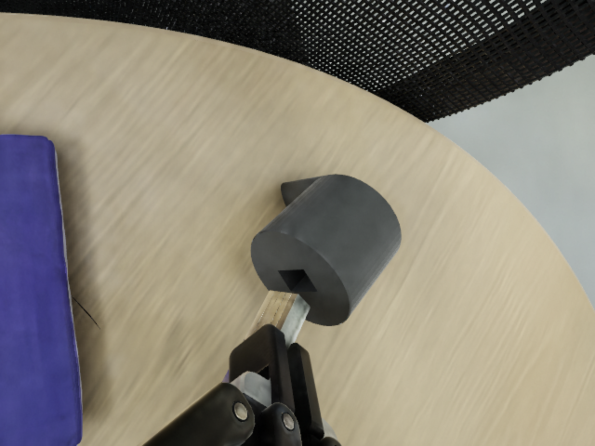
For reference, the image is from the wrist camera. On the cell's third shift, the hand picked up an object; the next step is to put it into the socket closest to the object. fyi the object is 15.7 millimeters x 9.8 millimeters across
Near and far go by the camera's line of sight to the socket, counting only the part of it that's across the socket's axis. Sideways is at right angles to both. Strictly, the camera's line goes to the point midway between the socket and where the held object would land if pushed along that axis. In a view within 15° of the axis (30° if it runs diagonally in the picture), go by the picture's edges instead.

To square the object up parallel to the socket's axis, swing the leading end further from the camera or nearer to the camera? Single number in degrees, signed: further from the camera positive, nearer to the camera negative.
5

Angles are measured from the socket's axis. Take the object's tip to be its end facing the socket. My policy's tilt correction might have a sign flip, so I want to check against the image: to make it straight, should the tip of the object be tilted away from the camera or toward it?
The tip should be tilted away from the camera.

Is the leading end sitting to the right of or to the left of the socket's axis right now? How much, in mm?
Right, 3 mm

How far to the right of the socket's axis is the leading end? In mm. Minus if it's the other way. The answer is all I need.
3

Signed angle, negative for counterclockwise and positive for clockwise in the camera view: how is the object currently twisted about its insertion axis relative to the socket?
11°

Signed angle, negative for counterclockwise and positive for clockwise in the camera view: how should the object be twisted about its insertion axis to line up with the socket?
-11°

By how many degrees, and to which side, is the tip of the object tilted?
15° to the left
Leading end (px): (290, 297)
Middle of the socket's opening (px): (297, 280)
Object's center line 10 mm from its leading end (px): (279, 319)
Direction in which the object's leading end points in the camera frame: [0.40, -0.76, 0.51]
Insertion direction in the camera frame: [0.58, -0.56, 0.59]

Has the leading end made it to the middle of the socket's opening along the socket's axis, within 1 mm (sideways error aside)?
No
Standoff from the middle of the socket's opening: 8 mm
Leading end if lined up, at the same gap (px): (285, 293)
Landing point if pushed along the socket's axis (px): (301, 284)
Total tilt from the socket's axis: 16°
